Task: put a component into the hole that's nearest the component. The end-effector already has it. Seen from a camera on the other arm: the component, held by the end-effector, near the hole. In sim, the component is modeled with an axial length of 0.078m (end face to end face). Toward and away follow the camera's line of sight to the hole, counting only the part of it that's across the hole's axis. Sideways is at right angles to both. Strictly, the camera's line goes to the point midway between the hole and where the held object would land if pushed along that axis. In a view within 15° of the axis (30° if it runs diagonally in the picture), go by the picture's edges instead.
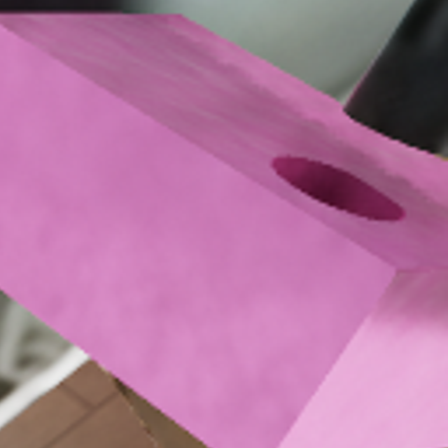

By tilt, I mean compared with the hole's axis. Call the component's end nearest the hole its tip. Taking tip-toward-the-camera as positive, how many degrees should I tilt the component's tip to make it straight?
-5 degrees
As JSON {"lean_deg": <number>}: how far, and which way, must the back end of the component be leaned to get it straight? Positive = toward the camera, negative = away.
{"lean_deg": 5}
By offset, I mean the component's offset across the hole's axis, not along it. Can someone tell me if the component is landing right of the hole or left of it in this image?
It's landing right of it.
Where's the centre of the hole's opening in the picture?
(337, 188)
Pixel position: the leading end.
(400, 134)
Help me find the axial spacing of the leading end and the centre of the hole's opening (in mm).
10.8 mm
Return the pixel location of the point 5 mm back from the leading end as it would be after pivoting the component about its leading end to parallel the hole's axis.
(419, 104)
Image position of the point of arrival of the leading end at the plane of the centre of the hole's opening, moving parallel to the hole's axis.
(359, 196)
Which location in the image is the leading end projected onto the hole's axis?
(377, 125)
